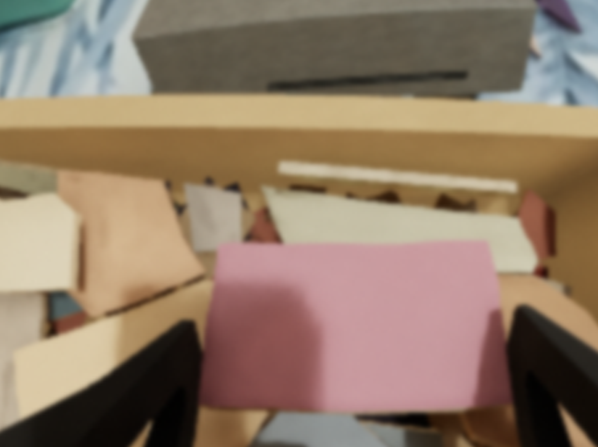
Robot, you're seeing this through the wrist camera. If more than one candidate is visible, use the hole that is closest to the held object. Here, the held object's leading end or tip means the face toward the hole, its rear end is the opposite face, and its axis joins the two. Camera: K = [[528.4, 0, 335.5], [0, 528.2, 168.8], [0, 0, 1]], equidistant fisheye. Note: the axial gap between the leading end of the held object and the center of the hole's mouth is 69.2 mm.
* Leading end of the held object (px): (353, 244)
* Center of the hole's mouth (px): (366, 80)
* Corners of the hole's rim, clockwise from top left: (264, 83), (467, 70), (466, 79), (267, 92)
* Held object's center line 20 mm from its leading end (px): (353, 319)
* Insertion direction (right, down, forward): [0.01, -0.78, 0.62]
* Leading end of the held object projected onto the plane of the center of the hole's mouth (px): (351, 64)
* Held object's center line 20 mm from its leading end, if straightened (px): (353, 318)
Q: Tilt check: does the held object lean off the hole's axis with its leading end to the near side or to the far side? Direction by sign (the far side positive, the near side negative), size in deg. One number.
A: -1
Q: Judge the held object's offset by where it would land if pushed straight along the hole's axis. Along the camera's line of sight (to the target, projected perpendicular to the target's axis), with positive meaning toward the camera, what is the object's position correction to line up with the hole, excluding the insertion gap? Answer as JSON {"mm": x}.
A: {"mm": -7}
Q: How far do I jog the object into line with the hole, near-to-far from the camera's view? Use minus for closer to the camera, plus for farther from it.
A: +7 mm
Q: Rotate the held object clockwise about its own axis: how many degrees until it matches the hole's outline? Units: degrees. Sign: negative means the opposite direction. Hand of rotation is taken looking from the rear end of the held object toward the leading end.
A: -4
